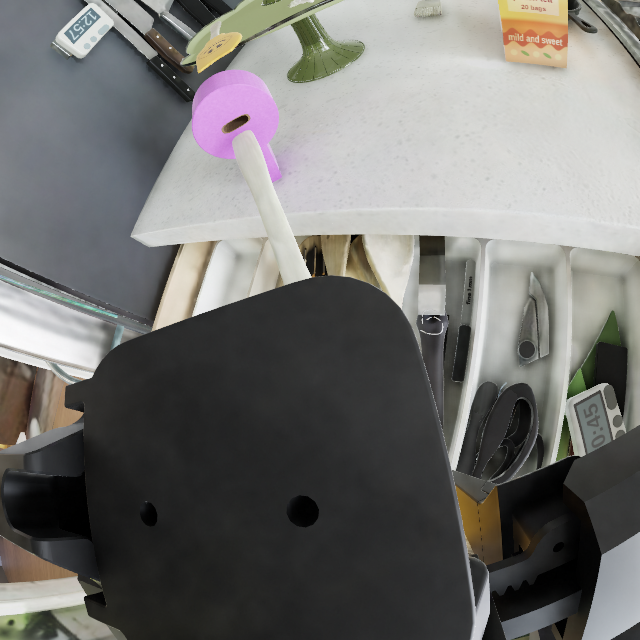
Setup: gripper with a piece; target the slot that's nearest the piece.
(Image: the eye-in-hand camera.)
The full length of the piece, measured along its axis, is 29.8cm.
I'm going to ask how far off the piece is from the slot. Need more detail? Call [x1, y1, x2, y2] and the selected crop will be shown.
[200, 80, 300, 180]
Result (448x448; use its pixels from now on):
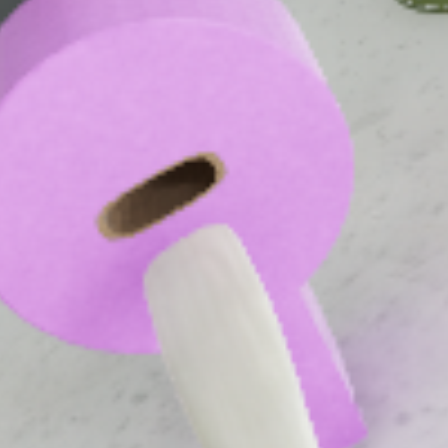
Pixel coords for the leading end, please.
(185, 246)
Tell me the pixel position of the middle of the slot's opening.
(160, 196)
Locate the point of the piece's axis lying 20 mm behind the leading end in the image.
(206, 305)
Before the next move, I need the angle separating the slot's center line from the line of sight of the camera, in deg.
27
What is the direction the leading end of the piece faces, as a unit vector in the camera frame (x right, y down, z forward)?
[-0.34, -0.87, 0.35]
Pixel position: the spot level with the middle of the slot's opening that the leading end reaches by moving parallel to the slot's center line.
(176, 209)
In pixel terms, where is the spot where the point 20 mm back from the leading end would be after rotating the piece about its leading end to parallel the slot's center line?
(198, 299)
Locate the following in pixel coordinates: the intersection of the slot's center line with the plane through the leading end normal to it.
(168, 232)
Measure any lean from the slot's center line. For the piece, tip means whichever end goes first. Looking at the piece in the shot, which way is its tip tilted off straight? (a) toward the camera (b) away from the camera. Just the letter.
a
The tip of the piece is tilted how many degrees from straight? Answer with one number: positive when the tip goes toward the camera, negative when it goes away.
+5°
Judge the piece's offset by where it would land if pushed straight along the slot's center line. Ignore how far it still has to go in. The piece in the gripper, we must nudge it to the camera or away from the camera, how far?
To the camera, 3.8 mm.
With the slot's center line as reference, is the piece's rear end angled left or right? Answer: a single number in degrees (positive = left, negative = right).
-3
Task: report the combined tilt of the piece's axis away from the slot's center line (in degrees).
6
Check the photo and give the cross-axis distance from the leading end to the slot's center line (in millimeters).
4.4
